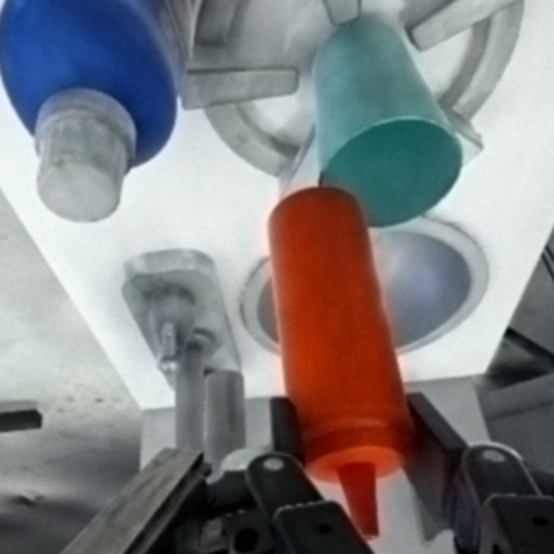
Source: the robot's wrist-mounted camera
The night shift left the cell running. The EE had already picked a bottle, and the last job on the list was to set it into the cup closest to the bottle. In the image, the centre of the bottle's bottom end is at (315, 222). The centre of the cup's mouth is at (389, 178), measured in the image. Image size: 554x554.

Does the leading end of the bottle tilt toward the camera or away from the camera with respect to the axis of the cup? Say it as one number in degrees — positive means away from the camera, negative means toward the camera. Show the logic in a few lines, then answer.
Leading end at (315, 222)
50 mm back along its center line: (334, 337)
If it were straight, that would be at (333, 339)
The difference has a component of 1.4 px toward the camera
At about 1.72 px/mm, that's 1.4 / 1.72 = 0.8 mm
Its rear end leans asin(0.8 / 50) = 1° that way, so its leading end points away from the camera
Final answer: 1
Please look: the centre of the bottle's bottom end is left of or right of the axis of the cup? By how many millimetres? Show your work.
Leading end at (315, 222), cup at (389, 178)
Gap along the axis ≈ 5.3 mm
Pushed straight in, it lands at (313, 211)
Its miss has a component of 81.4 px left
Scale that way ≈ 2.92 px/mm
Offset = 81.4 / 2.92 = 27.9 mm
Final answer: Left, 27.9 mm
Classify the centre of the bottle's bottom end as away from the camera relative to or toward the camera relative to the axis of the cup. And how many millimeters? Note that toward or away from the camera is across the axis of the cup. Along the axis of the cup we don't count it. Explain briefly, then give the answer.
Leading end at (315, 222), cup at (389, 178)
Gap along the axis ≈ 5.3 mm
Pushed straight in, it lands at (313, 211)
Its miss has a component of 12.7 px away from the camera
Scale that way ≈ 2.06 px/mm
Offset = 12.7 / 2.06 = 6.2 mm
Final answer: Away, 6.2 mm
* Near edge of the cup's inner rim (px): (382, 123)
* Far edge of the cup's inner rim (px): (395, 223)
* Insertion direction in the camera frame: [-0.05, -0.85, 0.53]
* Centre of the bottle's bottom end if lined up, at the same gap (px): (392, 189)
